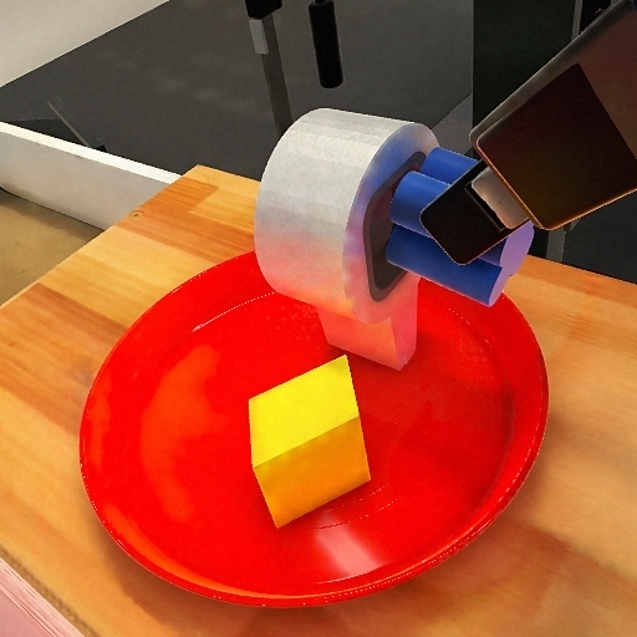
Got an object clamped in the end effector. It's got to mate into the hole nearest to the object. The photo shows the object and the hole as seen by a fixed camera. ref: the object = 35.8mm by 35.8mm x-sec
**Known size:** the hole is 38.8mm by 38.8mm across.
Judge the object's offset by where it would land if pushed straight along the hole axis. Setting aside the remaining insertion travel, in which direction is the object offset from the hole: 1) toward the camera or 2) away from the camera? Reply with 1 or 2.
1
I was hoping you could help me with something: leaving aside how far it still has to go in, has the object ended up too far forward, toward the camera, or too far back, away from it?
forward
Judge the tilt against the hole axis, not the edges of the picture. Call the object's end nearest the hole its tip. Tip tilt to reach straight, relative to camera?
5° away from the camera.
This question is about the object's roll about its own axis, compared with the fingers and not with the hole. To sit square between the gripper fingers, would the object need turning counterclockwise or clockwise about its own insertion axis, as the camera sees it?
Clockwise
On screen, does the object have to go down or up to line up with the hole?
Down
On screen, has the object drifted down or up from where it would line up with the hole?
Up
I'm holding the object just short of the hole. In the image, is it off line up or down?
up
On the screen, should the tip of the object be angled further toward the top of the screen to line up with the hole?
No
